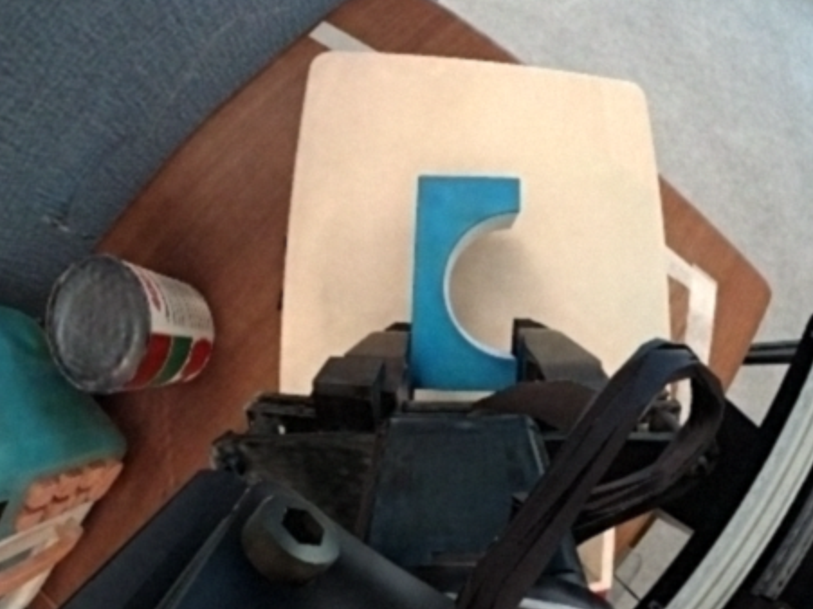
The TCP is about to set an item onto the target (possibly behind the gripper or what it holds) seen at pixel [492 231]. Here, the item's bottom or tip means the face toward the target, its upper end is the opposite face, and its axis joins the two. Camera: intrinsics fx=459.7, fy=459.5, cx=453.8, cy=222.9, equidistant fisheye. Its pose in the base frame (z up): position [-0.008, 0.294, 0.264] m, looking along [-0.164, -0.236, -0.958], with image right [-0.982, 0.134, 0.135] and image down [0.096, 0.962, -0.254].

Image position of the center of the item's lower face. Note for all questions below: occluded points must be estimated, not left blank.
(466, 287)
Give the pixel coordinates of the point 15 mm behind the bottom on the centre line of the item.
(466, 284)
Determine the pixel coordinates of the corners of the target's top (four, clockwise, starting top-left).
(313, 48), (644, 83), (671, 421), (275, 431)
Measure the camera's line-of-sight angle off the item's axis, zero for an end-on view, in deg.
3
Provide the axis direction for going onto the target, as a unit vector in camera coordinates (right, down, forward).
[-0.14, 0.25, 0.96]
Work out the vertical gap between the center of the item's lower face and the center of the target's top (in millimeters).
12
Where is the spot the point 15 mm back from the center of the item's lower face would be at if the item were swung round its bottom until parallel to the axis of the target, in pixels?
(475, 281)
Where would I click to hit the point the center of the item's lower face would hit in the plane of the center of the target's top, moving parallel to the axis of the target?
(461, 291)
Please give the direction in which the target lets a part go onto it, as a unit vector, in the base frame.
[0.00, 0.00, -1.00]
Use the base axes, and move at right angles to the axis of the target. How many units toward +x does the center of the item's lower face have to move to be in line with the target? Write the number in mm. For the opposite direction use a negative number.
-14
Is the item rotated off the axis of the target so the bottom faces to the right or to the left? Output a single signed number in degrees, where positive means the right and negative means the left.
10
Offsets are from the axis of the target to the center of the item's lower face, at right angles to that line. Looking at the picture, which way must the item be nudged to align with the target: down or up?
Up
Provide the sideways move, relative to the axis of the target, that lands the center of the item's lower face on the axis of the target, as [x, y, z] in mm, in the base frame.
[-14.3, -20.6, 0.0]
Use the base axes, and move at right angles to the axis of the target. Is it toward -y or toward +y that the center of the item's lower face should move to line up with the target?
-y
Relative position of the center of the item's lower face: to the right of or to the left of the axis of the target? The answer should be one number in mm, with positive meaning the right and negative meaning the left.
-11
